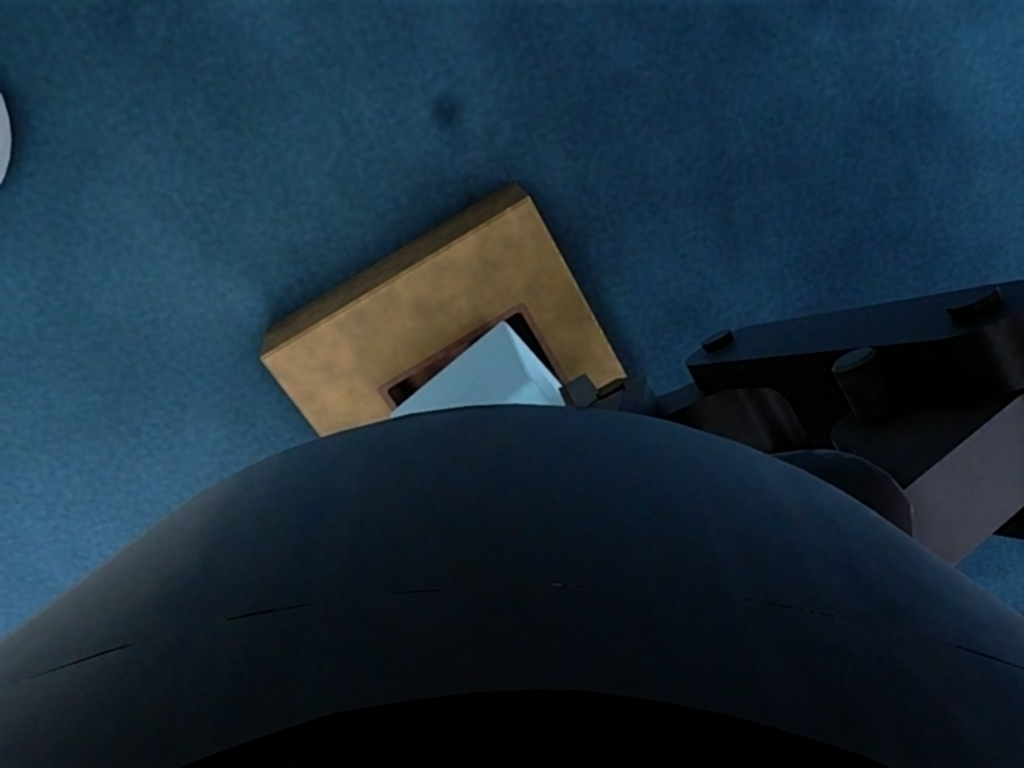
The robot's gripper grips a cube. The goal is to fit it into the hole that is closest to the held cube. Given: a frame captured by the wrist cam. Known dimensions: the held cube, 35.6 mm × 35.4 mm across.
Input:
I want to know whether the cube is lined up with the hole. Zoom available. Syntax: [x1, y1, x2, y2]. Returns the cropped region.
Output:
[320, 200, 700, 580]
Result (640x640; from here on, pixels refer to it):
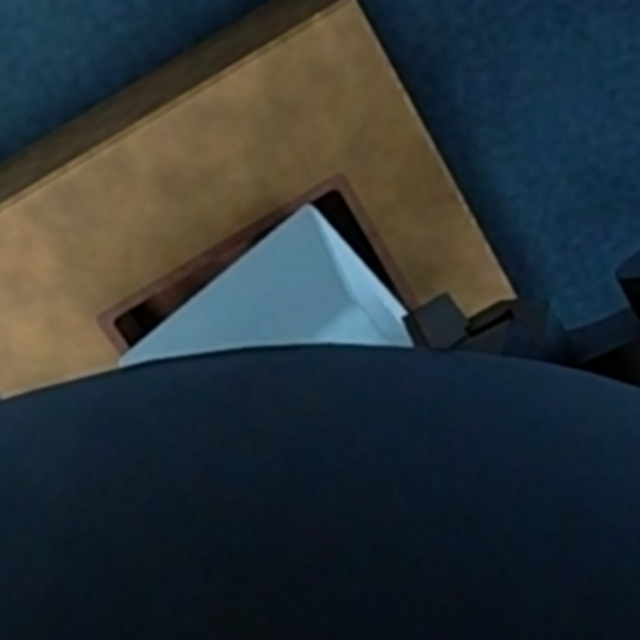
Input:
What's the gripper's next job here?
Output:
Roll the cube 10° clockwise, as seen from its back end. Then guide it straight in.
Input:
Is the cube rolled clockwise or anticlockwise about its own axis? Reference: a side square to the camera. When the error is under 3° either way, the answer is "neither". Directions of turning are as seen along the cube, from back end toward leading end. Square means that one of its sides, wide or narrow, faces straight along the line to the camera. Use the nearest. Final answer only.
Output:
anticlockwise
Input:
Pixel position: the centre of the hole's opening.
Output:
(287, 352)
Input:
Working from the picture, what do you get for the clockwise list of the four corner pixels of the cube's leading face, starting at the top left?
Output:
(116, 359), (308, 199), (456, 367), (273, 513)
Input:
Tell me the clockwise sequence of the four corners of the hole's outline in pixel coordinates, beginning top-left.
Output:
(110, 320), (336, 186), (452, 382), (241, 505)
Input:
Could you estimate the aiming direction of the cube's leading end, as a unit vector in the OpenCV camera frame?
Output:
[-0.16, -0.39, 0.91]
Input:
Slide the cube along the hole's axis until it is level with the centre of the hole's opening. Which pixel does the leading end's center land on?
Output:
(286, 352)
